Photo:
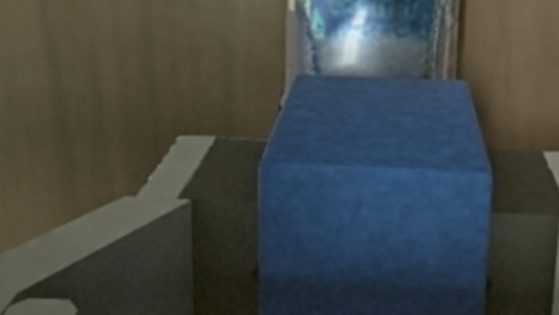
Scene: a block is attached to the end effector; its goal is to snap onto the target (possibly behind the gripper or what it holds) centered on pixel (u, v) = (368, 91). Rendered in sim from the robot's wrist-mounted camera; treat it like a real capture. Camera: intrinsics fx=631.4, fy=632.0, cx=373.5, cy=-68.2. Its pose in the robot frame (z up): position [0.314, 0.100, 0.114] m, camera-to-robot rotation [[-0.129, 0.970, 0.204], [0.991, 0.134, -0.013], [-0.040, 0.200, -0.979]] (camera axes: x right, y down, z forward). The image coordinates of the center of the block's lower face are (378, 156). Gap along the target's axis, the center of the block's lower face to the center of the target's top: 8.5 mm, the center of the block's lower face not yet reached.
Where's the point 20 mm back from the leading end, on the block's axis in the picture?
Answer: (373, 245)
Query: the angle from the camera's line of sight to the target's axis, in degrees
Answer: 26°
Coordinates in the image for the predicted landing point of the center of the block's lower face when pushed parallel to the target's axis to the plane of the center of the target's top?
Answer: (379, 127)
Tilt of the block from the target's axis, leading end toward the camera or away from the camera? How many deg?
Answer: away, 2°
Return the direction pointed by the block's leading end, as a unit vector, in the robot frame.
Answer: [0.03, 0.00, -1.00]
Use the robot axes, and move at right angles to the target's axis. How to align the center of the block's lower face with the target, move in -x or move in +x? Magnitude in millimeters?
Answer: -x, 5.9 mm
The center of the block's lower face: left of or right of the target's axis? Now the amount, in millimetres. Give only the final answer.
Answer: right, 2.3 mm
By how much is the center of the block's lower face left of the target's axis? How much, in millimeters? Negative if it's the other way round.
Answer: -2.3
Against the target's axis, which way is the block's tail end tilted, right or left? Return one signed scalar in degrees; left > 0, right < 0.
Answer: 0
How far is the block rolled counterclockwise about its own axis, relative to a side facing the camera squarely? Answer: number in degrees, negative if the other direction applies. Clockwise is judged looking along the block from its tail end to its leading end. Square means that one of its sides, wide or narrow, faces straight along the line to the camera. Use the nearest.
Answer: 1
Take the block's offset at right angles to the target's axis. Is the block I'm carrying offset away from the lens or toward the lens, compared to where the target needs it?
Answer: It's offset away from the lens.
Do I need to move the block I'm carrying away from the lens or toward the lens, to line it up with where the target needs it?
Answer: I need to move it toward the lens.
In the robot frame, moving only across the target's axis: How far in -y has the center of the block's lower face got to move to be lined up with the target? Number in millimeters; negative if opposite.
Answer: 2.6
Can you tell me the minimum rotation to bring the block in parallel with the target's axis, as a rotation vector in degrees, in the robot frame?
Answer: [0, 2, 0]
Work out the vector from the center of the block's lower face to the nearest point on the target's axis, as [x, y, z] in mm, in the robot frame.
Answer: [-5.9, -2.6, 0.0]
